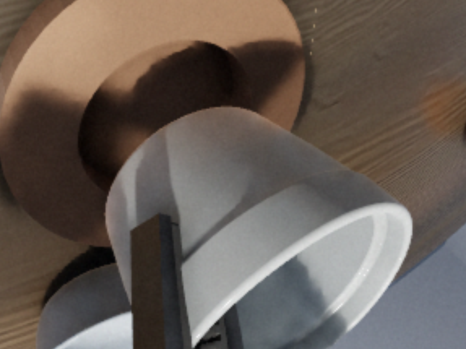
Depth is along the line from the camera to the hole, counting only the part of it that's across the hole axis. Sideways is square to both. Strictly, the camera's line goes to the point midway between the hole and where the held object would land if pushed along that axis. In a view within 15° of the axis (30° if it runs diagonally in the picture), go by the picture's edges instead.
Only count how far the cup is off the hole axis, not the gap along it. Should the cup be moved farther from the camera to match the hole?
No
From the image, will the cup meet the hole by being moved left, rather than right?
No
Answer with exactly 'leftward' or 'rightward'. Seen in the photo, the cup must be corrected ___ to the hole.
rightward
